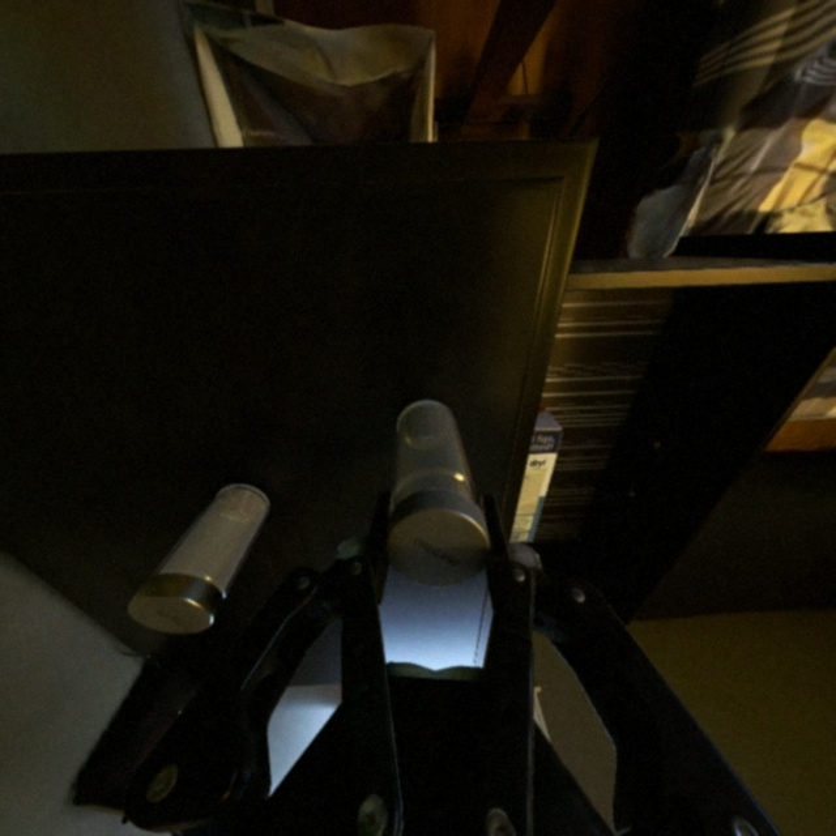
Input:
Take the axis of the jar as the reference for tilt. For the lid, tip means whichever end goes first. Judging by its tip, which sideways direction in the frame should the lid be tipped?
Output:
Left
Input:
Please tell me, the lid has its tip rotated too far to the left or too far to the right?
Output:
Too far to the right.
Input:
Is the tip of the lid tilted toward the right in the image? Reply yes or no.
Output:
yes
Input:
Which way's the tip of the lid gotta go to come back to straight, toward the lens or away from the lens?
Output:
Toward
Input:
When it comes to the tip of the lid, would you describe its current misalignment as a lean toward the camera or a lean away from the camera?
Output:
Away
